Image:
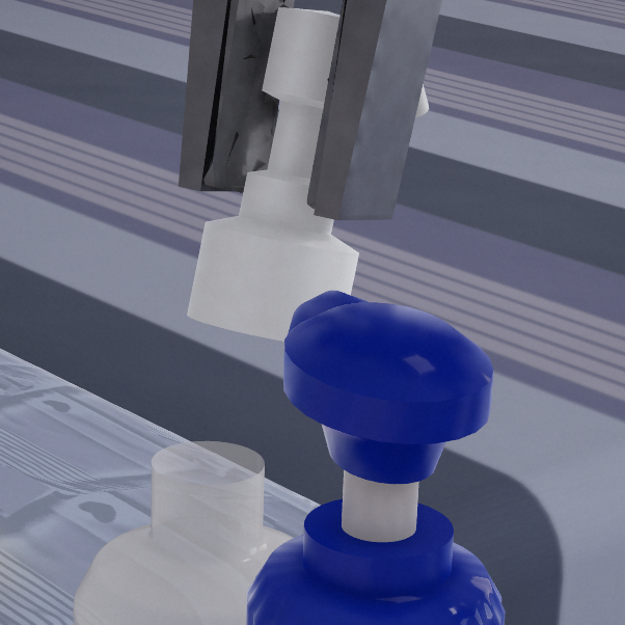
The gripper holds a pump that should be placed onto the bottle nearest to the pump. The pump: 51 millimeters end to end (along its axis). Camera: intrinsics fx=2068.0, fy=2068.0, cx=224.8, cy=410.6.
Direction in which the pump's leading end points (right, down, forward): [-0.22, 0.97, 0.11]
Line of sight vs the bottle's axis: 65.2°
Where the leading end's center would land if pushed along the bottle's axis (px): (256, 556)

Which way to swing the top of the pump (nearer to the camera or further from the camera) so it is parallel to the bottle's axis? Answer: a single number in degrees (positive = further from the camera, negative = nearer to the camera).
-15.0

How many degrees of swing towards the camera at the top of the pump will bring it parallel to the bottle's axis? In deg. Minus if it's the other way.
15.0
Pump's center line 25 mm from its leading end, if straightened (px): (266, 180)
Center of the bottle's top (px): (206, 535)

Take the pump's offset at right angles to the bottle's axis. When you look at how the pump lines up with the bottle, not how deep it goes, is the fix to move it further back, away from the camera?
Yes

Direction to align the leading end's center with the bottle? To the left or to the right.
Left

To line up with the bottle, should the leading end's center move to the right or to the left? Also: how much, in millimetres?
Left, 8.5 mm
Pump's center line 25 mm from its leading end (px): (298, 179)
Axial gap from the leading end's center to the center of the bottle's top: 39.4 mm
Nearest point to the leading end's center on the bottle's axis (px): (210, 316)
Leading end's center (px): (262, 332)

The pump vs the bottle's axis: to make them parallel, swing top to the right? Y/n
No
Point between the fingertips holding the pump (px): (285, 196)
